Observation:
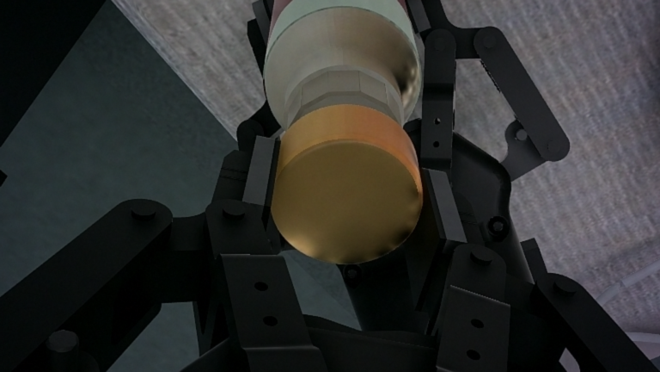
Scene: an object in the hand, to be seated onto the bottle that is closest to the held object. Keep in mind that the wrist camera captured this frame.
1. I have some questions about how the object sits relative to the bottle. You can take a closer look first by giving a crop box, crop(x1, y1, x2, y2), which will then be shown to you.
crop(250, 20, 510, 280)
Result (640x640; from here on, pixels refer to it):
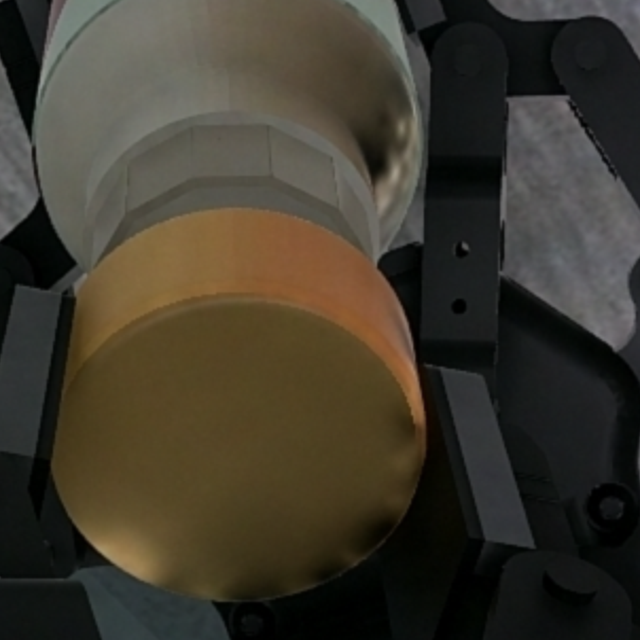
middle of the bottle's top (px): (233, 304)
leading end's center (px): (234, 368)
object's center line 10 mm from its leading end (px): (236, 414)
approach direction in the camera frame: [0.00, -0.57, 0.82]
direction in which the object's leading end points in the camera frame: [0.00, -0.53, 0.85]

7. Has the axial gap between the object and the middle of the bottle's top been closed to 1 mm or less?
no
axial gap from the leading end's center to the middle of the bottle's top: 13.0 mm
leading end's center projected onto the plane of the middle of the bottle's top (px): (232, 308)
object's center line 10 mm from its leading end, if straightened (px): (235, 418)

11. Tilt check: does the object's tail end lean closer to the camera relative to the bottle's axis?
yes

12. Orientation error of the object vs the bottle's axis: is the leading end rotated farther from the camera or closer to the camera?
farther

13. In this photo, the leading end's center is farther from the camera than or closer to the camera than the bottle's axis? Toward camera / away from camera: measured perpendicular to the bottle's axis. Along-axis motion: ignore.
farther
